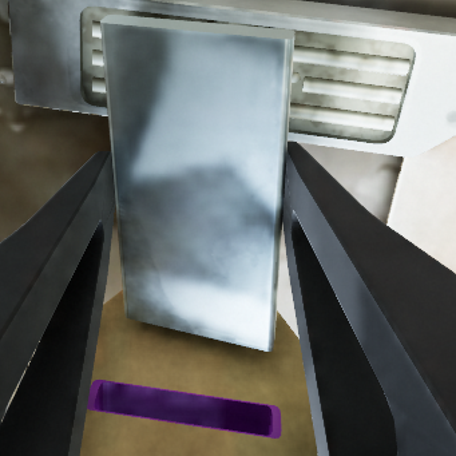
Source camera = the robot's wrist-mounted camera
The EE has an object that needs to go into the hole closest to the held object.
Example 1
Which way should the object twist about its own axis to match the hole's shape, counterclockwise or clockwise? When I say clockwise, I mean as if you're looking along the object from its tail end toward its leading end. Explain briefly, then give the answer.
Across its leading end, its midline runs from [127, 309] to [274, 343]
Matched to the hole, that would run from [123, 318] to [274, 332]
So it's rolled about 8° clockwise
Final answer: counterclockwise

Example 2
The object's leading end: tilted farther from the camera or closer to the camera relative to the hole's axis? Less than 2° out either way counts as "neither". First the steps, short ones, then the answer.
Leading end at [198, 325]
50 mm back along its center line: [196, 157]
If it were straight, that would be at [209, 151]
The difference has a component of 6.5 px closer to the camera
At about 2.54 px/mm, that's 6.5 / 2.54 = 2.6 mm
Its tail end leans asin(2.6 / 50) = 3° that way, so its leading end points farther from the camera
Final answer: farther

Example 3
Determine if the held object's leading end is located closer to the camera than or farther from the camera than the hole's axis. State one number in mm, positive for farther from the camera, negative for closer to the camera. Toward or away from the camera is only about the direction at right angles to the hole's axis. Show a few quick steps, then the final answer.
Leading end at [198, 325], hole at [183, 407]
Gap along the axis ≈ 5.0 mm
Pushed straight in, it lands at [197, 340]
Its miss has a component of 67.5 px farther from the camera
Scale that way ≈ 4.03 px/mm
Offset = 67.5 / 4.03 = 16.7 mm
Final answer: 16.7

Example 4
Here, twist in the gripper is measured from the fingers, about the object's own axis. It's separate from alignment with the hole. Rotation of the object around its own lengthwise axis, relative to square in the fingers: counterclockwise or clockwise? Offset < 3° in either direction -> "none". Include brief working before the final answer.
Across its leading end, its midline runs from [127, 309] to [274, 343]
Square in the fingers, that would run from [121, 326] to [274, 324]
So it's rolled about 15° clockwise
Final answer: clockwise

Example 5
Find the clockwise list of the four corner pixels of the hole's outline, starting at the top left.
[100, 381], [272, 406], [272, 436], [92, 408]

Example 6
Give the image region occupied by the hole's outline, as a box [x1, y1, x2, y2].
[92, 381, 272, 436]

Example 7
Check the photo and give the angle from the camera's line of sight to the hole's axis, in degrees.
35

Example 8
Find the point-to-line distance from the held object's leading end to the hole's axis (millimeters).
16.9
